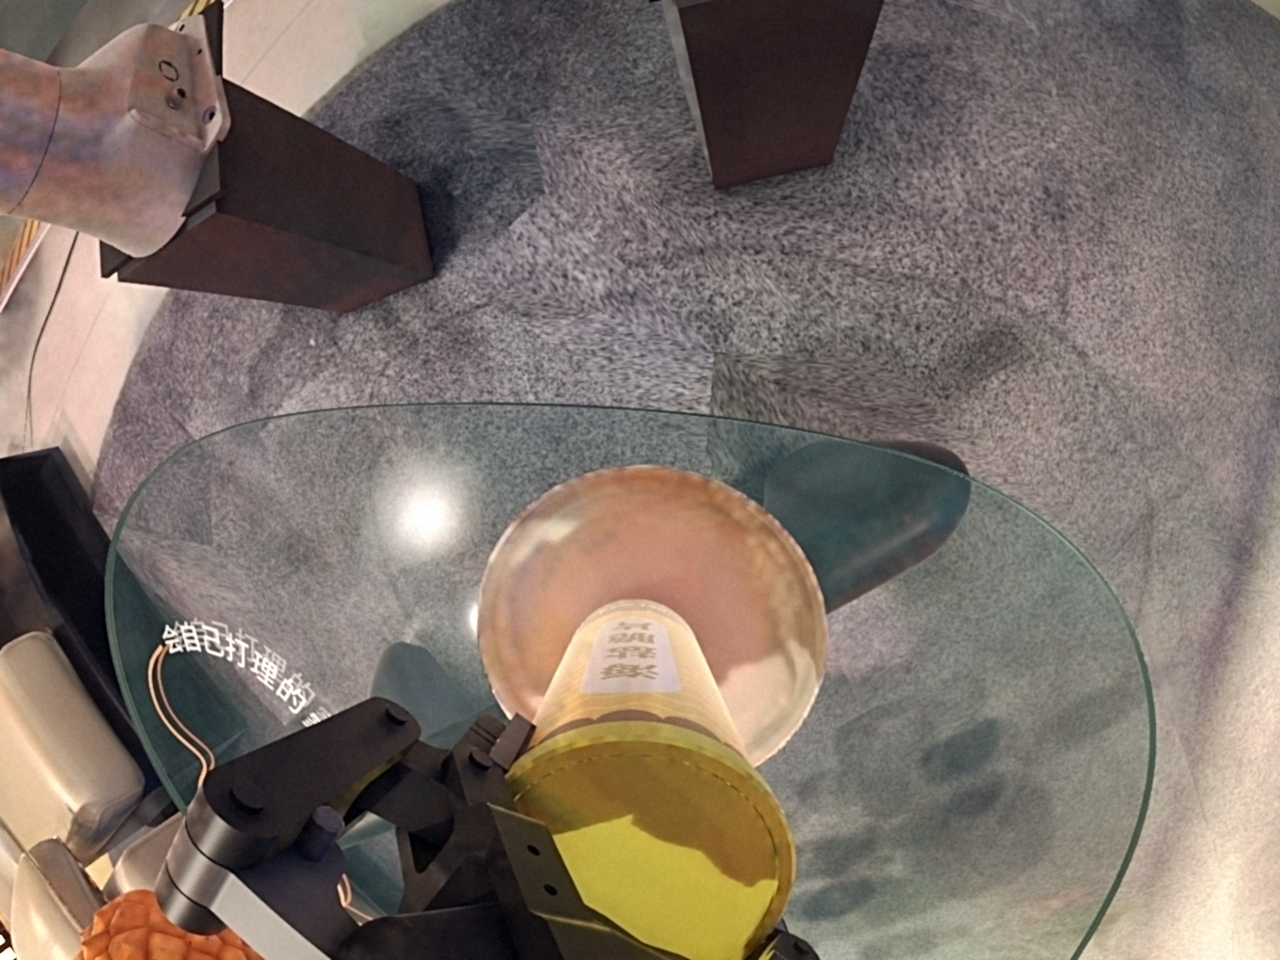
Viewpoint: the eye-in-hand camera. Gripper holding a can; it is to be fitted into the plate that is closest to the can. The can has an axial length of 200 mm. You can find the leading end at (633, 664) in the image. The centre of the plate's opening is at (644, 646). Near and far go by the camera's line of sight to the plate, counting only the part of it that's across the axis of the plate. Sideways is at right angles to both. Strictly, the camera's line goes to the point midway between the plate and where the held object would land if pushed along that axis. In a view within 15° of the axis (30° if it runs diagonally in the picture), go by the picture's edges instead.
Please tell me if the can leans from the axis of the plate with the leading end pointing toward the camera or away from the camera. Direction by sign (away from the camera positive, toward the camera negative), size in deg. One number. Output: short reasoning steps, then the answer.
If it were straight, the can would be seen about 26° from end-on
It's seen about 14° from end-on
Its rear end leans 26 - 14 = 12° toward the camera, so its leading end points away from the camera
So: +12

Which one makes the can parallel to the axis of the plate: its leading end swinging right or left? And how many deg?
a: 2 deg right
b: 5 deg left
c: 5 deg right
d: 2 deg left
c
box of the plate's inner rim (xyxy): [480, 471, 822, 790]
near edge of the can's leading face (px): (658, 603)
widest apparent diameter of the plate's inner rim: 346 px
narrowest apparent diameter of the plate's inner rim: 314 px
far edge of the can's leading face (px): (609, 722)
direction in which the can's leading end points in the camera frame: [-0.01, 0.04, 1.00]
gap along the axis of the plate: 23.5 mm
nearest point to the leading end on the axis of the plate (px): (637, 664)
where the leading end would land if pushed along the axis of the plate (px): (641, 646)
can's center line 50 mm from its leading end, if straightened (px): (613, 709)
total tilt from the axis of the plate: 14 deg
